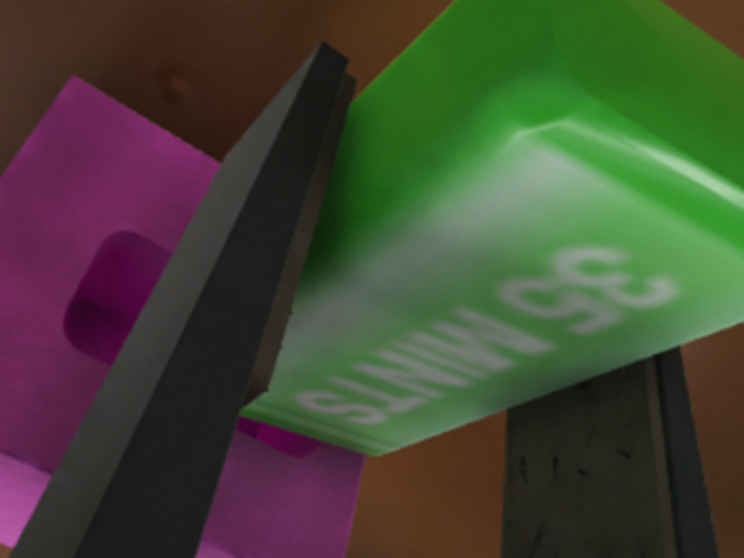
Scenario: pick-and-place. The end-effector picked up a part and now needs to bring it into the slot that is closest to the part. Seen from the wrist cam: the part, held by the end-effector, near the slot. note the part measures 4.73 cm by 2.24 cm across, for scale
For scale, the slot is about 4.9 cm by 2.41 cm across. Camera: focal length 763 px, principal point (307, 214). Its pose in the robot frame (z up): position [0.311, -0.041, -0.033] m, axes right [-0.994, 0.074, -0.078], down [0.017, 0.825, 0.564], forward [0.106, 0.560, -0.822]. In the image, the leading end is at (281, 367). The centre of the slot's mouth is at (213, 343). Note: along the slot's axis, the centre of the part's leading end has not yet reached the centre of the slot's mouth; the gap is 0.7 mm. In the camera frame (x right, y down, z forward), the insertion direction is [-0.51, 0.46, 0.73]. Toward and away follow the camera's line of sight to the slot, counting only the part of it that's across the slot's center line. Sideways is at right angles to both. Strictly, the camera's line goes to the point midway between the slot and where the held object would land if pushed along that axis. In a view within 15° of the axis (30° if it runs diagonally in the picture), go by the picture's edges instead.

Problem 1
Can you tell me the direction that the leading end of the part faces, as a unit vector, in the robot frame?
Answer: [0.60, 0.74, -0.31]
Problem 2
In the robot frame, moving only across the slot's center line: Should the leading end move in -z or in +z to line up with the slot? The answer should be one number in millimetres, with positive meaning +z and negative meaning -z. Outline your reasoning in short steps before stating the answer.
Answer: Move down in the image ≈ -10.2 mm, along [-0.57, 0.65, 0.50]
Move away from the camera ≈ -8.1 mm, along [-0.57, 0.12, -0.82]
z: -10.2 × 0.5 + -8.1 × -0.82 = 1.5 mm
=> 1.5
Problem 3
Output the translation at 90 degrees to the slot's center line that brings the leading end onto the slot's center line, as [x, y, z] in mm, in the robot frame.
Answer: [10.5, -7.6, 1.5]
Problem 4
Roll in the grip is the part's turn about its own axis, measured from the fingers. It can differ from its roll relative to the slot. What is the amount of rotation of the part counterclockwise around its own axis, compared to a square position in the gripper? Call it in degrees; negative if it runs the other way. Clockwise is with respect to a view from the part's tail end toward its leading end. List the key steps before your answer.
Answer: Across its leading end, its midline runs from (272, 429) to (288, 311)
Square in the fingers, that would run from (263, 425) to (297, 315)
So it's rolled about 10° counterclockwise
=> 10
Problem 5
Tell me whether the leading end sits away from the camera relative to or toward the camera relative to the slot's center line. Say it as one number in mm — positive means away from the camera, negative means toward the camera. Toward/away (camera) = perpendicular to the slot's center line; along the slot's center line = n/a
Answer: 8.1
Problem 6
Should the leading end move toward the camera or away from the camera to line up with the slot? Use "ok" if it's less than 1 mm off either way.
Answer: toward
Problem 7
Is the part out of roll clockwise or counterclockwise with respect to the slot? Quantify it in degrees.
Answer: counterclockwise, 10°
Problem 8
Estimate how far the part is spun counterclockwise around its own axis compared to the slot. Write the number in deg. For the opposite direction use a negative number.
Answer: 10
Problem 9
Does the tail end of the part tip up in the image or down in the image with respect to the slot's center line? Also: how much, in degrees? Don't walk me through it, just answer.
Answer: down, 1°
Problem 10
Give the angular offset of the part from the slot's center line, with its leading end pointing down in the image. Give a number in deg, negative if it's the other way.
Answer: -1
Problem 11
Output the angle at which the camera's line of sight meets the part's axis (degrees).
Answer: 35°
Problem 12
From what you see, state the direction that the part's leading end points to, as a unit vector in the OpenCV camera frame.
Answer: [-0.52, 0.45, 0.73]
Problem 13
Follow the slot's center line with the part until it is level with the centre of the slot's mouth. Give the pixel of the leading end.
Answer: (279, 368)
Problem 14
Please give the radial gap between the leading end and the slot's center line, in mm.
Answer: 13.0 mm
